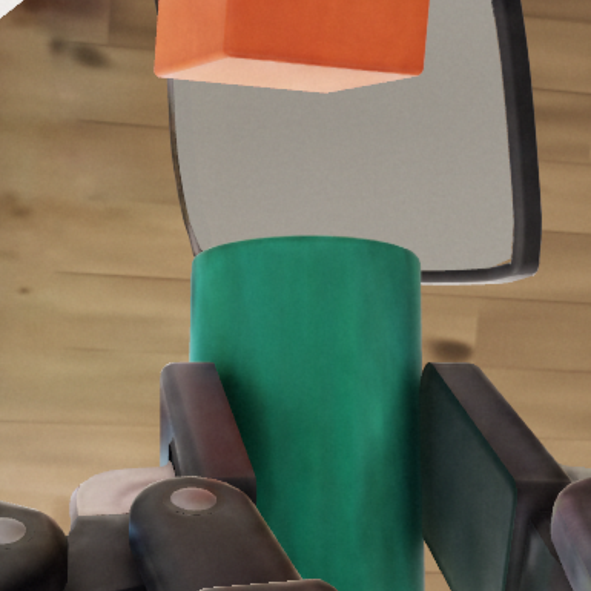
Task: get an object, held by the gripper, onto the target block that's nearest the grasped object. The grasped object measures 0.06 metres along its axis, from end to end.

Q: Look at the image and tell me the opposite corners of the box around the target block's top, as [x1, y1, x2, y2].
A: [150, 55, 425, 95]

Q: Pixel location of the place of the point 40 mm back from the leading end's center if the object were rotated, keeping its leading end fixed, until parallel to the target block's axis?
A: (280, 543)

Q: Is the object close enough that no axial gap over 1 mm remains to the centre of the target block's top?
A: No

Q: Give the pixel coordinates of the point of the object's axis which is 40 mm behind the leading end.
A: (302, 552)

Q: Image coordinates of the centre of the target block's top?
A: (280, 77)

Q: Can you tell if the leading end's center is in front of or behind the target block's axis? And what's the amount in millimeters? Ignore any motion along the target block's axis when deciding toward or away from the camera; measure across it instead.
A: In front, 12.3 mm

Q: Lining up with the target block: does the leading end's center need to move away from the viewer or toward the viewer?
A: Away

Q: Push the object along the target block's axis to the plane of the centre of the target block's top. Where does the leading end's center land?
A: (319, 66)

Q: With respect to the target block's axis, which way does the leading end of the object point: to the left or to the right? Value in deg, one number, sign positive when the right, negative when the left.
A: -4

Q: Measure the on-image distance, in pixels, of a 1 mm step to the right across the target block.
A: 6.9

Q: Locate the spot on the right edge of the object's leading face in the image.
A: (419, 258)

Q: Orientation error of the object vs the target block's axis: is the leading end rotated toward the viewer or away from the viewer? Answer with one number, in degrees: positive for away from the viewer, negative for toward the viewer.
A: 12

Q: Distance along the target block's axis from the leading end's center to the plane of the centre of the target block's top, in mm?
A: 26.2 mm

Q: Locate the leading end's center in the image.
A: (303, 258)
